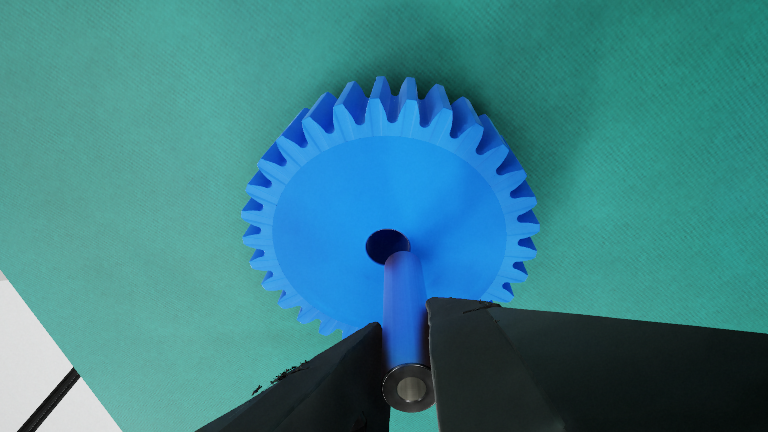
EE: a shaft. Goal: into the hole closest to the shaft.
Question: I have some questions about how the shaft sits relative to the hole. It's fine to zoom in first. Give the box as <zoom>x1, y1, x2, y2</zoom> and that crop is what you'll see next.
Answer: <zoom>290, 180, 520, 410</zoom>
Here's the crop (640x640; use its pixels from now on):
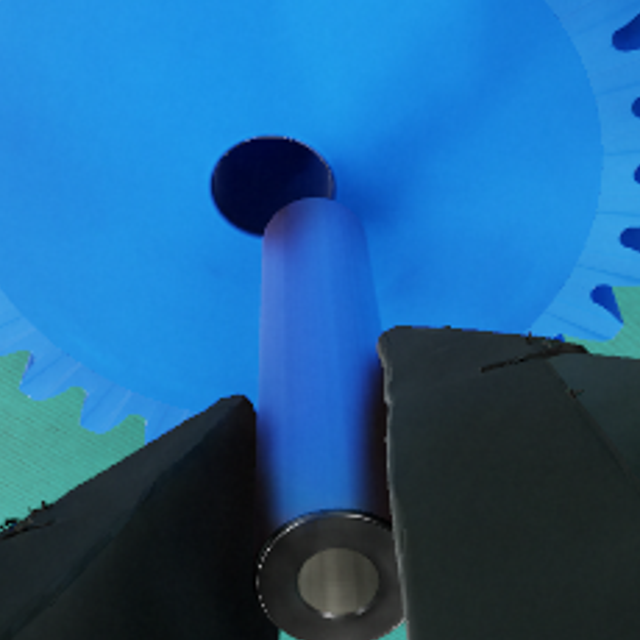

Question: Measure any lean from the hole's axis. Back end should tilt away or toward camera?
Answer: away

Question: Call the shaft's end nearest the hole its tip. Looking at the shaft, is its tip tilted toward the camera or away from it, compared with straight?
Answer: away

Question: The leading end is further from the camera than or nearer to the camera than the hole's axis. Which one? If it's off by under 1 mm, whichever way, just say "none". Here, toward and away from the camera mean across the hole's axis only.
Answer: Further

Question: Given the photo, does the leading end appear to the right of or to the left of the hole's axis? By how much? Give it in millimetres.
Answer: 5.2 mm right

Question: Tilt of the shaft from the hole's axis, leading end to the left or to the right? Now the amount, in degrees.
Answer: 2° left

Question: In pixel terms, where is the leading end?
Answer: (314, 244)

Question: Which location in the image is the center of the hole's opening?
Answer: (272, 189)

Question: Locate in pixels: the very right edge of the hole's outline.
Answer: (331, 191)

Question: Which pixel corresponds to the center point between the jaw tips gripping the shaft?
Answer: (325, 418)

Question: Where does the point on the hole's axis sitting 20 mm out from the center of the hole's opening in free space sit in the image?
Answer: (264, 299)

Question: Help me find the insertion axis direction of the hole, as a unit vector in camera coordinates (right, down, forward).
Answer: [0.05, -0.50, 0.87]

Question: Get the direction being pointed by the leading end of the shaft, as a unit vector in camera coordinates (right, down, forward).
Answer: [0.01, -0.32, 0.95]

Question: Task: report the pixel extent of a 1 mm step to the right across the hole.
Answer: 8.4

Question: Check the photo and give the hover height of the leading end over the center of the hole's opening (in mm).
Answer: 5.9

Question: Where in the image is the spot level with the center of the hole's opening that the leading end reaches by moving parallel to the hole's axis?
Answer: (315, 214)

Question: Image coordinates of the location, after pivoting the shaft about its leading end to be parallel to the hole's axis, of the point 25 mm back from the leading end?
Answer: (313, 403)

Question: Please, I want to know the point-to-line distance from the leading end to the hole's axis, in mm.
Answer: 6.2
